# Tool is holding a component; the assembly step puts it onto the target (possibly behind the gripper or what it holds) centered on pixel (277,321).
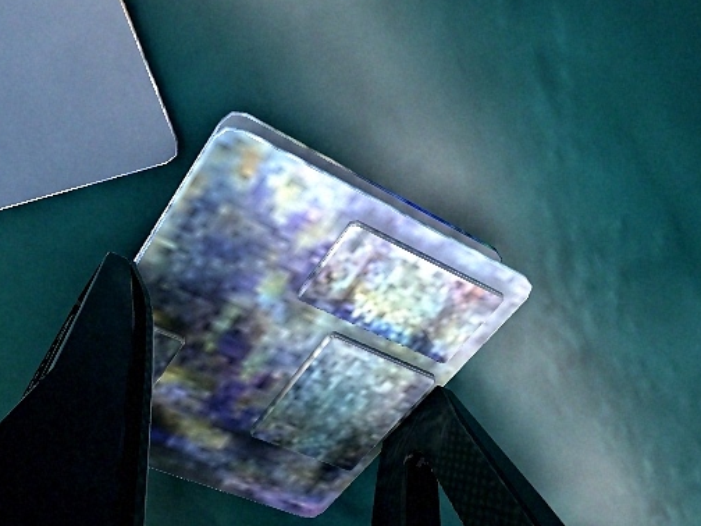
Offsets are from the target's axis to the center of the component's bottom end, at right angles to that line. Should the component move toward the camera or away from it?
away
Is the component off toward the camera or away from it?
toward
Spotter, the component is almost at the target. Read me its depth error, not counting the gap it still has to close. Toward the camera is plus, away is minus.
+4.2 mm
